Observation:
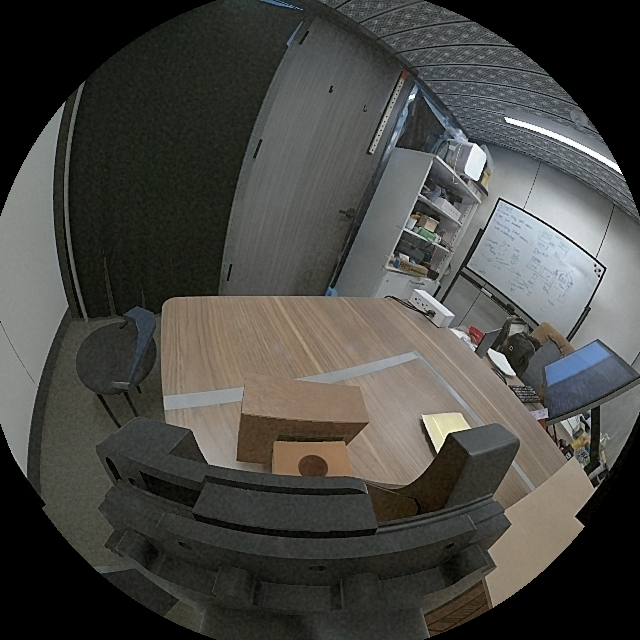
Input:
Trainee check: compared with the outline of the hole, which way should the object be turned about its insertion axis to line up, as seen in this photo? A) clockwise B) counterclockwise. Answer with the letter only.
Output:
A

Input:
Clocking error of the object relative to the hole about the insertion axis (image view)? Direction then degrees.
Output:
CCW 7 deg

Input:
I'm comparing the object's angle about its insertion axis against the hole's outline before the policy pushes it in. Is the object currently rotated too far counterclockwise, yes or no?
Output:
Yes.

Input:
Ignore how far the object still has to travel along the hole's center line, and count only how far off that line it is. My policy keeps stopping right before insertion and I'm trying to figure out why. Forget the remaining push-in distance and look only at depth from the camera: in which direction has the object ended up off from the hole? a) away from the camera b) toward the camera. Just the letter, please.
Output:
b

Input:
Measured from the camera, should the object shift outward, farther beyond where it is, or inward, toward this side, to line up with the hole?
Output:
Outward

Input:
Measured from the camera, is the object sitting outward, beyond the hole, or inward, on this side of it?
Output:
Inward

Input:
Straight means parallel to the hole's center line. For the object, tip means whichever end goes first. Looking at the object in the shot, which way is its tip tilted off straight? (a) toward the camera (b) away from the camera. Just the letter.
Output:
b

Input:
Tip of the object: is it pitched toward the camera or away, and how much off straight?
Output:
Away, 6°
